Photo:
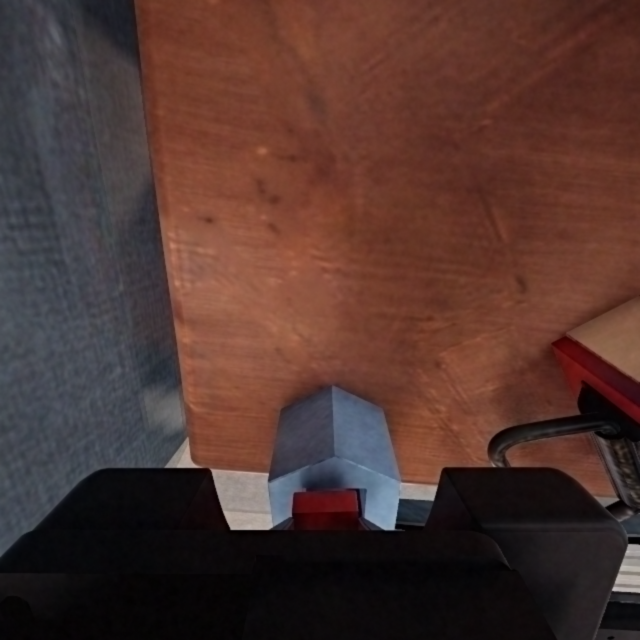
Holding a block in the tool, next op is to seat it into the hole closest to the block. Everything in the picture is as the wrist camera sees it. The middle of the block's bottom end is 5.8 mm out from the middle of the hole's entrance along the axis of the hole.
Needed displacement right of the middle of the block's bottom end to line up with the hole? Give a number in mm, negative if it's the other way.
3.8
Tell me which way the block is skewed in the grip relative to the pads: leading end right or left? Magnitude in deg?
0°
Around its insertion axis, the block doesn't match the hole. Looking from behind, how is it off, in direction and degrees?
Counter-clockwise by 3°
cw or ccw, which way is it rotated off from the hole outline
ccw
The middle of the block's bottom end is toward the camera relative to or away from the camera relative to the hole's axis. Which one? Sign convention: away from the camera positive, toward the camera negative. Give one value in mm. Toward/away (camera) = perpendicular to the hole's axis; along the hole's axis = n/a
-8.0
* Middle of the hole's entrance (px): (334, 508)
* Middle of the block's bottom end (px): (326, 509)
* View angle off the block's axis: 57°
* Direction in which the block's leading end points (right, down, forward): [0.01, -0.42, 0.91]
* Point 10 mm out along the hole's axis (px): (334, 528)
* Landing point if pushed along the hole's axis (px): (326, 498)
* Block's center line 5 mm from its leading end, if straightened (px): (326, 520)
